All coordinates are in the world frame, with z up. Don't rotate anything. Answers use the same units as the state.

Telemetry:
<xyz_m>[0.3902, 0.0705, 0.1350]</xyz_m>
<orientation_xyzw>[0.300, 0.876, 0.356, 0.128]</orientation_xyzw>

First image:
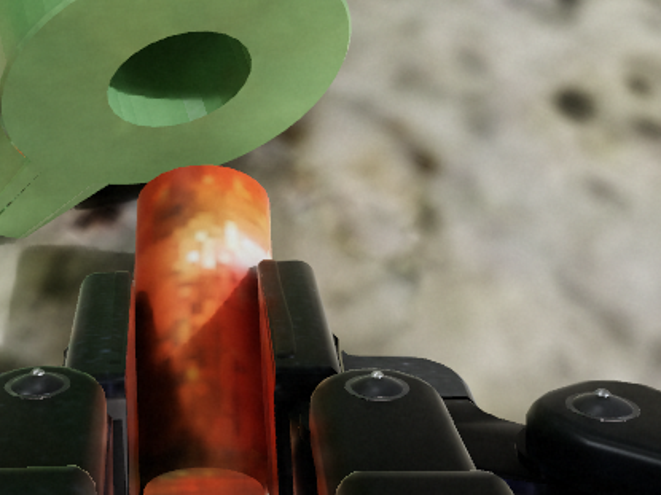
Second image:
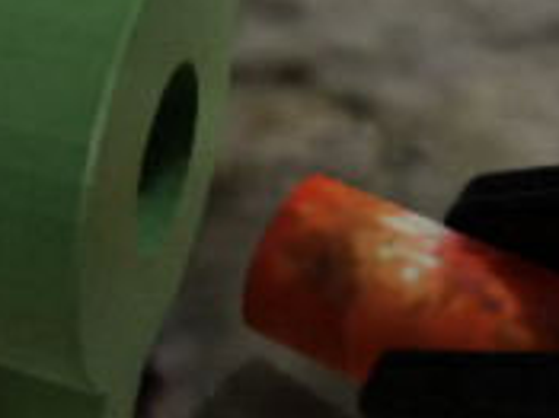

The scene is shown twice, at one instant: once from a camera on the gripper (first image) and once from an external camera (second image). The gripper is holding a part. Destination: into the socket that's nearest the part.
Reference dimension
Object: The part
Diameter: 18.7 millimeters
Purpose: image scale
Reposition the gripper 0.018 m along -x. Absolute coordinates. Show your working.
Now at [0.3902, 0.0705, 0.1350]
Move by [-0.0180, 0.0000, 0.0000]
x: 0.3902 - 0.0180 = 0.3722
y: 0.0705 + 0.0000 = 0.0705
z: 0.1350 + 0.0000 = 0.1350
So: [0.3722, 0.0705, 0.1350]
